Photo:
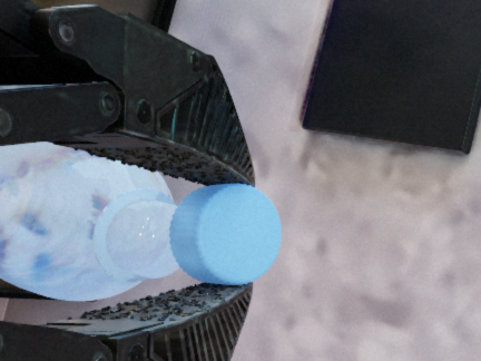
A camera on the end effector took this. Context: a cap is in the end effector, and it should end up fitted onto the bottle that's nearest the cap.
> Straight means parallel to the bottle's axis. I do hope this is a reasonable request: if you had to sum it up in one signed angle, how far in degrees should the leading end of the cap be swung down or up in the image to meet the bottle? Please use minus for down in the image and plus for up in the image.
+8.7°
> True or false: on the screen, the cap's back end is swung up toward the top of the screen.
True
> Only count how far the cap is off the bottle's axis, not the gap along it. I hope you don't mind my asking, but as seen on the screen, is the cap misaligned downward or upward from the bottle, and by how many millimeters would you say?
Upward, 7 mm
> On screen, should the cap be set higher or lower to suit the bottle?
lower
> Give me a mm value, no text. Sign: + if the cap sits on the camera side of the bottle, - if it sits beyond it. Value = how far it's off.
2
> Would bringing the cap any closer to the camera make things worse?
Yes
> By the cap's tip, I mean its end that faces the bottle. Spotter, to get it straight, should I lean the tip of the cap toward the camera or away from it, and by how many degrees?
Toward the camera, 8.9°
